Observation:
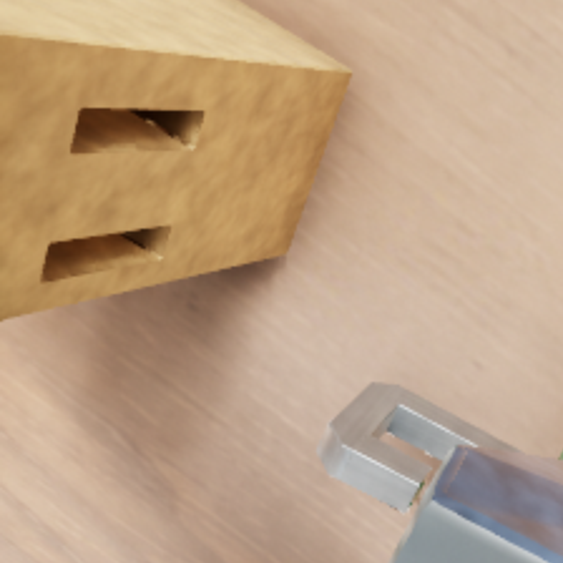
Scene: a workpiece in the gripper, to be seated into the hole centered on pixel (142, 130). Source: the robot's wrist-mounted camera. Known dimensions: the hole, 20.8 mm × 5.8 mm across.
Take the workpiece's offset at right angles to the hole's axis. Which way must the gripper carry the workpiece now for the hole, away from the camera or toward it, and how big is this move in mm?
Toward the camera, 6.2 mm.
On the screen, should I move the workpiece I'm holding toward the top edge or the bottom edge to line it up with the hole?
top
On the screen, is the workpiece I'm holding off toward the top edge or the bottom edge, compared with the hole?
bottom
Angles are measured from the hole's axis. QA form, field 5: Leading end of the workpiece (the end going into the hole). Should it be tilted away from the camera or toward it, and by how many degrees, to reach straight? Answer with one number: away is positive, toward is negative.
8°
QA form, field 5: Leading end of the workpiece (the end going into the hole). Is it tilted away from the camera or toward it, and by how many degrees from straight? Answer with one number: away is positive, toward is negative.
-8°
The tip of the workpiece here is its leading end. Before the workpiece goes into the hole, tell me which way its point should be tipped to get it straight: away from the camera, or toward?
Away
